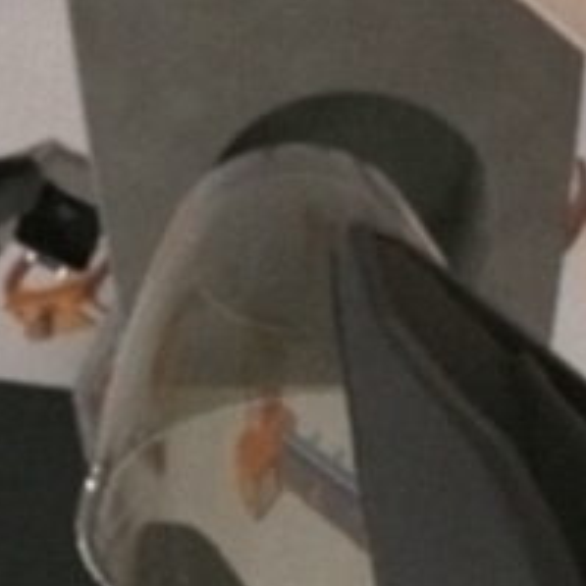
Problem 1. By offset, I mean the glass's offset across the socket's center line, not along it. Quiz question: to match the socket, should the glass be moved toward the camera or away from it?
Away from it

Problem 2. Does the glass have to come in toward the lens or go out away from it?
out

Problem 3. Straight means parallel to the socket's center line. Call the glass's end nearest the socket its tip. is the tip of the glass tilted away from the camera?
no

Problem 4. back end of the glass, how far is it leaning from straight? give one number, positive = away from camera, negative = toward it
+3°

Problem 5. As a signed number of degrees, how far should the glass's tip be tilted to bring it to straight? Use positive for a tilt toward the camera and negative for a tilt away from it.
-3°

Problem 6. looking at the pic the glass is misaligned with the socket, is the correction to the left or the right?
to the right

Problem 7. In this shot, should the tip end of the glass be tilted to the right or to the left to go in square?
It should be tilted to the right.
